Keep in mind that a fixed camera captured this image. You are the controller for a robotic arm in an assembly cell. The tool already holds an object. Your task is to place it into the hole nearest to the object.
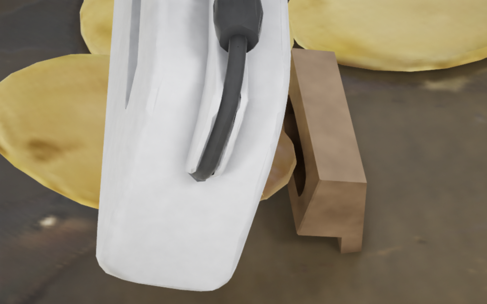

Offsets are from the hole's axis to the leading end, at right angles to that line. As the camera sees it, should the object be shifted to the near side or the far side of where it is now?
the far side
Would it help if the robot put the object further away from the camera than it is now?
Yes
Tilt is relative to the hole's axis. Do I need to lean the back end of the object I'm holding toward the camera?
No.
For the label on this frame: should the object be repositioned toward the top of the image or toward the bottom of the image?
Top
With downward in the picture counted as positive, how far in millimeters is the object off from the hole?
+5 mm
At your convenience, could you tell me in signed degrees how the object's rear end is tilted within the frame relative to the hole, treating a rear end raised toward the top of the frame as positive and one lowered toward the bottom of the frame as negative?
+4°
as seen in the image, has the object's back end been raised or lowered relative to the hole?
it's been raised.
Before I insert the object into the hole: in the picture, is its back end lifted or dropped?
Lifted
